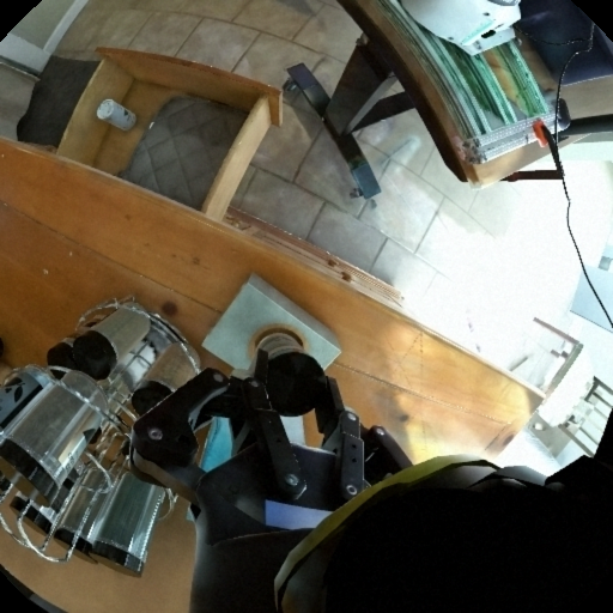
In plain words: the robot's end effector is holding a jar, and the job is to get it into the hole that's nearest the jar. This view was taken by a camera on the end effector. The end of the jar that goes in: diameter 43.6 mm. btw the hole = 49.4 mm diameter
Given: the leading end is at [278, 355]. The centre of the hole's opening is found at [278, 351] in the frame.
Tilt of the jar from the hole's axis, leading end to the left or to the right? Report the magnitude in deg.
left, 6.3 deg
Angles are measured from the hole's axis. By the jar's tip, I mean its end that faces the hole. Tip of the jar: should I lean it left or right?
Right.
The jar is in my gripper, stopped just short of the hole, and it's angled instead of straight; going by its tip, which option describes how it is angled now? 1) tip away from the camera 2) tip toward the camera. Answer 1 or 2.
1
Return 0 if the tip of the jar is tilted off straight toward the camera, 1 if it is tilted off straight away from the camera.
1
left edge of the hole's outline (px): [252, 350]
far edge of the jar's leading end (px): [278, 376]
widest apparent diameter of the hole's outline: 51 px
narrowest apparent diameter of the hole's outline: 45 px
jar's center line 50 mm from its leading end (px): [284, 369]
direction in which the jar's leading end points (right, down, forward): [-0.20, -0.05, 0.98]
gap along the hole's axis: 7.1 mm
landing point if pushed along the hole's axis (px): [278, 351]
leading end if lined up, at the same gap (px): [278, 354]
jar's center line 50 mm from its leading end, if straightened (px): [277, 386]
